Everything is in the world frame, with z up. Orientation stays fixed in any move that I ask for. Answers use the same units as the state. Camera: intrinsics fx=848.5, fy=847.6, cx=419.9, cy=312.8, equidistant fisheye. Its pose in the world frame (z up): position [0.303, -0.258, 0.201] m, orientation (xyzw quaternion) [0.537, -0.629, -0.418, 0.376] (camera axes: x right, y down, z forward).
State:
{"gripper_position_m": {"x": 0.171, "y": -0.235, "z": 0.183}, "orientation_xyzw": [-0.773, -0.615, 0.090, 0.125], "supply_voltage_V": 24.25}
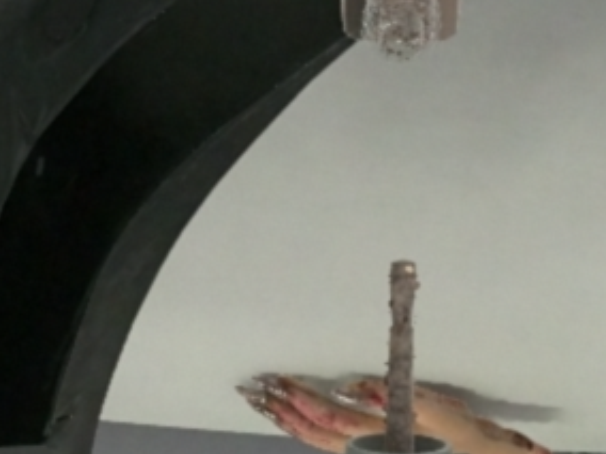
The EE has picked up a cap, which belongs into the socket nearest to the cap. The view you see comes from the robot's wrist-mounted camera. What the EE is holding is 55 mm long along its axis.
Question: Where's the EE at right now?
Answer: {"x": 0.171, "y": -0.235, "z": 0.183}

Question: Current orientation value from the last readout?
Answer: [-0.773, -0.615, 0.090, 0.125]

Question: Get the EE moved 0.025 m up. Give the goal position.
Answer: {"x": 0.171, "y": -0.235, "z": 0.208}

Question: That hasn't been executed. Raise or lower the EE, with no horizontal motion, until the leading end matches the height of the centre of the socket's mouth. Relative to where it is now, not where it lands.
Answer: {"x": 0.000, "y": 0.000, "z": -0.035}
